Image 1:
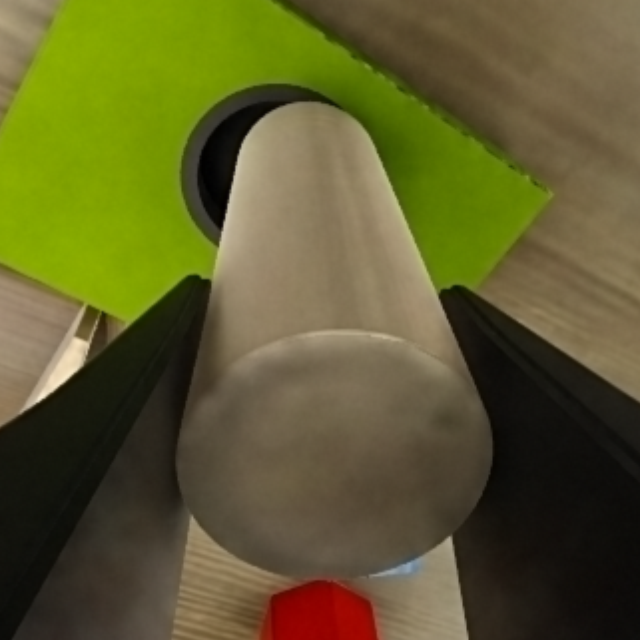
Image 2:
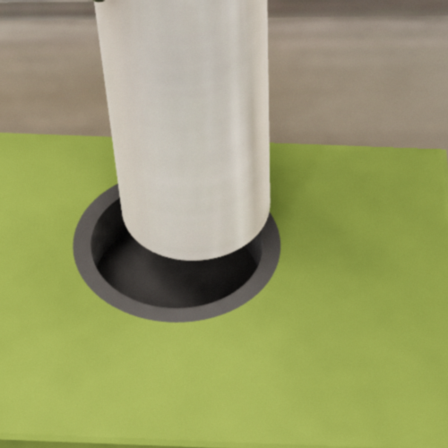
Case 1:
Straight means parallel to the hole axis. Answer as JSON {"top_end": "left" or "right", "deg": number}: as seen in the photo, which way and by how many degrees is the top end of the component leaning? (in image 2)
{"top_end": "left", "deg": 3}

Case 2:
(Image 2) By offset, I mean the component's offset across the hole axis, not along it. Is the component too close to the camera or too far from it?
Too far

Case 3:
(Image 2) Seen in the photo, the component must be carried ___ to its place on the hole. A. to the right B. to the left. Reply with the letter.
B
